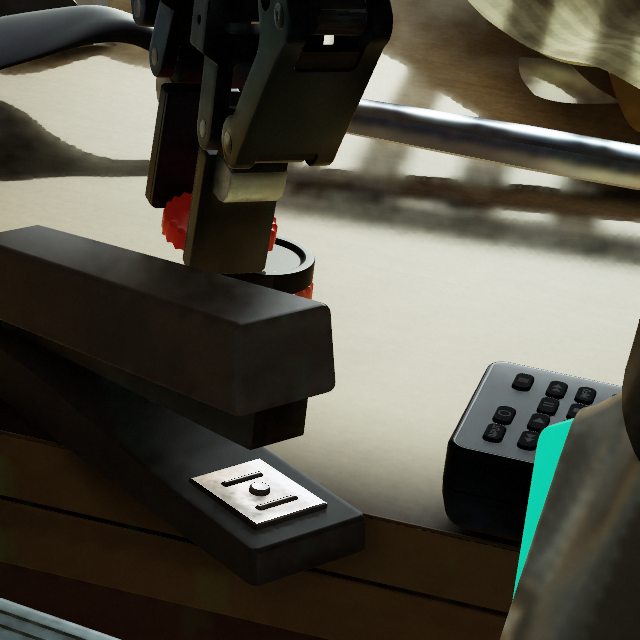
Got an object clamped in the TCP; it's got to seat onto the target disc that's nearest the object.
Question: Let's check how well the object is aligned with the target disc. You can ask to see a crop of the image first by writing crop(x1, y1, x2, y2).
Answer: crop(60, 140, 360, 440)
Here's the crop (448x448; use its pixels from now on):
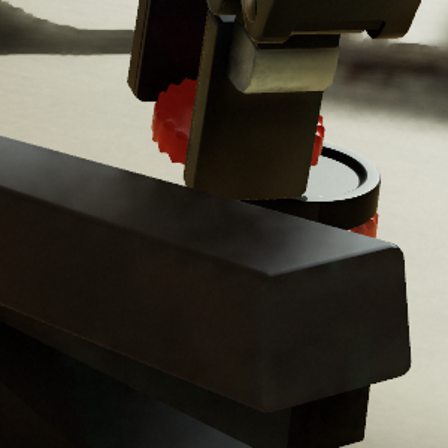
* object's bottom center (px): (235, 144)
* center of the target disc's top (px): (297, 168)
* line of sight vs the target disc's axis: 68 deg
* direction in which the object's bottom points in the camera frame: [-0.15, 0.85, 0.50]
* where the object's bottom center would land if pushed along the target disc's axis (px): (232, 172)
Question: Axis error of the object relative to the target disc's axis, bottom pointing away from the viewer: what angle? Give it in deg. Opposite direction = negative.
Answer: 6
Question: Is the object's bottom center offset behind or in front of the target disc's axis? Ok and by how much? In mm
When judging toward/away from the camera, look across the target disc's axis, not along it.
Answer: 5.4 mm in front
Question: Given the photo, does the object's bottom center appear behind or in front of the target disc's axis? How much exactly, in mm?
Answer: 5.4 mm in front
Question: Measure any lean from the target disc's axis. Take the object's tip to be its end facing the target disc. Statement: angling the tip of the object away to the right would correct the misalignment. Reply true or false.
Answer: true
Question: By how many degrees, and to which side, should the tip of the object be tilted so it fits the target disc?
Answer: 3° to the right
